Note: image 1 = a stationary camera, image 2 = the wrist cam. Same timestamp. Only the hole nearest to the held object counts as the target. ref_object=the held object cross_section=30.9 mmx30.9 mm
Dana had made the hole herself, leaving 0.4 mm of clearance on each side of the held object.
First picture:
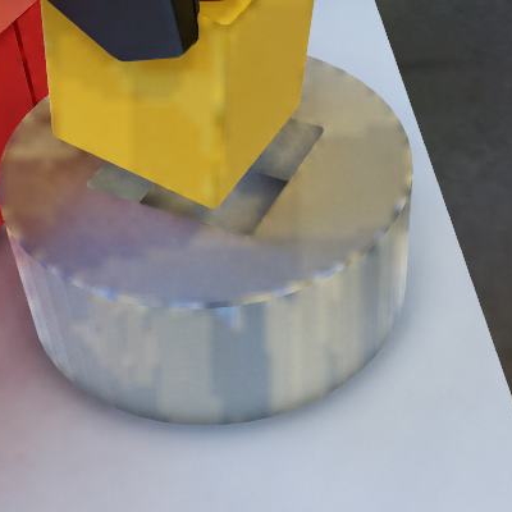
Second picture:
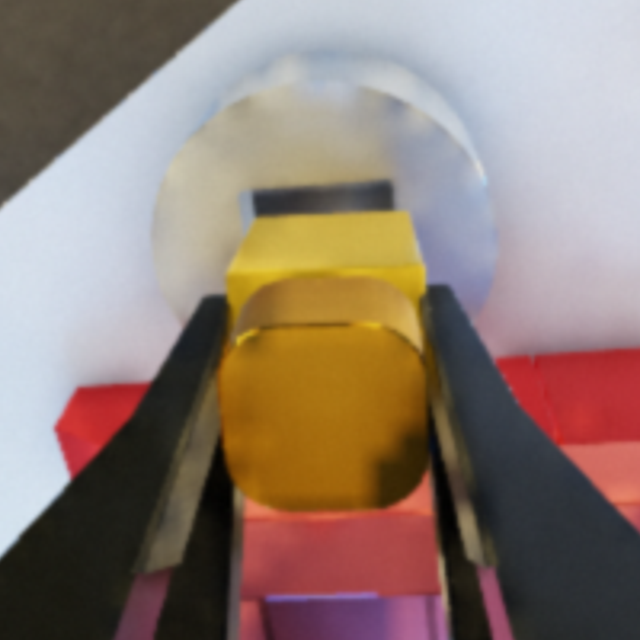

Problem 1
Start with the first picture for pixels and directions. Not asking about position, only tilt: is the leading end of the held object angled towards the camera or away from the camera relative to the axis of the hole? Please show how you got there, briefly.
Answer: Leading end at (181, 119)
10 mm back along its center line: (182, 74)
If it were straight, that would be at (174, 70)
The difference has a component of 3.9 px towards the camera
At about 3.57 px/mm, that's 3.9 / 3.57 = 1.1 mm
Its rear end leans asin(1.1 / 10) = 6° that way, so its leading end points away from the camera
Answer: away
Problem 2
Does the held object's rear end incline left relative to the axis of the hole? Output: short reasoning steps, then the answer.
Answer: Leading end at (181, 119)
10 mm back along its center line: (182, 74)
If it were straight, that would be at (174, 70)
The difference has a component of 7.1 px right
At about 6.17 px/mm, that's 7.1 / 6.17 = 1.2 mm
Its rear end leans asin(1.2 / 10) = 7° that way, so its leading end points left
Answer: no
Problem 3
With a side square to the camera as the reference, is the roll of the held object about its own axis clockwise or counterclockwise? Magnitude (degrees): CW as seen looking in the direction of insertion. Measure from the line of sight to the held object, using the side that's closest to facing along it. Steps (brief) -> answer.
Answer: Across its leading end, its midline runs from (102, 83) to (260, 155)
Square to the camera, that would run from (87, 113) to (271, 124)
So it's rolled about 30° clockwise
Answer: 30° clockwise
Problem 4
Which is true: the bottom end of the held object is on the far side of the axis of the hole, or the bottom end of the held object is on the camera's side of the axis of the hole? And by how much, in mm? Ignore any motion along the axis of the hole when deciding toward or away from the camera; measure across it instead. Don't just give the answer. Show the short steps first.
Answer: The first picture: leading end at (181, 119), hole at (209, 155)
The second picture: leading end at (334, 288), hole at (321, 256)
Let g be the gap along the axis, d the offset away from the first picture's camera, and s the offset to the right in the first picture
s ≈ -4.1 mm
In the first picture it looks 6.7 mm out along the axis: 0.77 g + 0.64 d + 0.01 s = 6.7
In the second picture it looks 3.4 mm across the axis (right is positive): -0.71 d - 0.7 s = 3.4
Solving: g = 9.4 mm, d = -0.7 mm
Answer: 0.7 mm to the camera's side
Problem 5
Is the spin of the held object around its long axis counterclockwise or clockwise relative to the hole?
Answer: clockwise
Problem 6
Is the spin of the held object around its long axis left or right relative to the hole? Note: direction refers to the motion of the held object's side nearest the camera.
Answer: left
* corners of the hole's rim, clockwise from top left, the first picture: (174, 85), (326, 128), (249, 236), (83, 186)
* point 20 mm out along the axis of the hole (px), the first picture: (199, 62)
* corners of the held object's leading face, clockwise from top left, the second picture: (252, 217), (409, 210), (412, 356), (263, 360)
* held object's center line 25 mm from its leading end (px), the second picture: (330, 333)
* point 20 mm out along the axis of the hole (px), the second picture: (315, 300)
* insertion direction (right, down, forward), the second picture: [0.09, -0.46, 0.88]
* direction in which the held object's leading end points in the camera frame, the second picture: [0.08, -0.31, 0.95]
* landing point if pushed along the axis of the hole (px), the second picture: (335, 268)
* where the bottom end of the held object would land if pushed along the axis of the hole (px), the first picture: (186, 160)
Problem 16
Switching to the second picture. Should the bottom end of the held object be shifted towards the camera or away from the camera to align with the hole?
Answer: towards
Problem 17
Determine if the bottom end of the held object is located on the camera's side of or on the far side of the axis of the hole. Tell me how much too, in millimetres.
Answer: 2.5 mm to the far side
